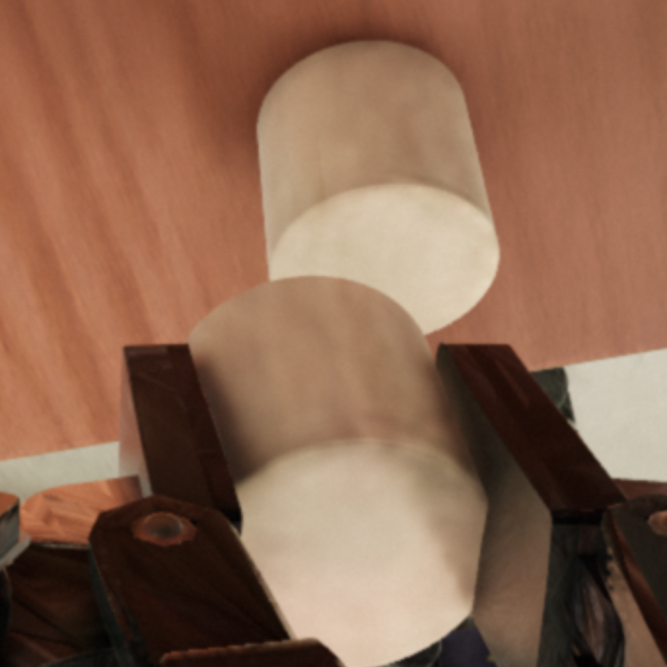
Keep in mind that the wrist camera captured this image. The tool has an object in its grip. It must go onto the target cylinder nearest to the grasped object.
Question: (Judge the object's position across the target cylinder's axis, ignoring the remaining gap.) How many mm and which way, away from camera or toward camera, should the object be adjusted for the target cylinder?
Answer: 13 mm away from the camera.

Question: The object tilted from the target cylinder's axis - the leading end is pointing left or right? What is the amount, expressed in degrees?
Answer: Left, 6 degrees

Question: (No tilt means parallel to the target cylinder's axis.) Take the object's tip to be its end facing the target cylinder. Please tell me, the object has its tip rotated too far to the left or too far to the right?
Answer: Too far to the left.

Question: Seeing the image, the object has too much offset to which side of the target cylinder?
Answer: The left

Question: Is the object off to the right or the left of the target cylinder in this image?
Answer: The left

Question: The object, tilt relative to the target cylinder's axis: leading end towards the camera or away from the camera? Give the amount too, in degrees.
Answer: Away, 13 degrees

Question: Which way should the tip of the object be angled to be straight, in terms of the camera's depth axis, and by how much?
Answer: Toward the camera, 13°

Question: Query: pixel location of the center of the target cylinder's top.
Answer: [382, 269]

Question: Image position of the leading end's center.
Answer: [299, 384]

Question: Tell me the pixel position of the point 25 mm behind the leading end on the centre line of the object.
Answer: [342, 533]

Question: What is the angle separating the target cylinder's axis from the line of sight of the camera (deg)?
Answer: 45 degrees

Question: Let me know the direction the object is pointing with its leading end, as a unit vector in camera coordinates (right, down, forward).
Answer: [0.01, -0.48, 0.87]

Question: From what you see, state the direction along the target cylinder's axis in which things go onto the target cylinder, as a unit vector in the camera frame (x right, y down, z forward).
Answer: [0.07, -0.68, 0.73]

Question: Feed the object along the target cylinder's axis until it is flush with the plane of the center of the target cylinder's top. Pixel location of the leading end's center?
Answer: [279, 207]

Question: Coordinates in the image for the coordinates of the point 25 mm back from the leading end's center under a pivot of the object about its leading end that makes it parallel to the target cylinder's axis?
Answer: [320, 575]
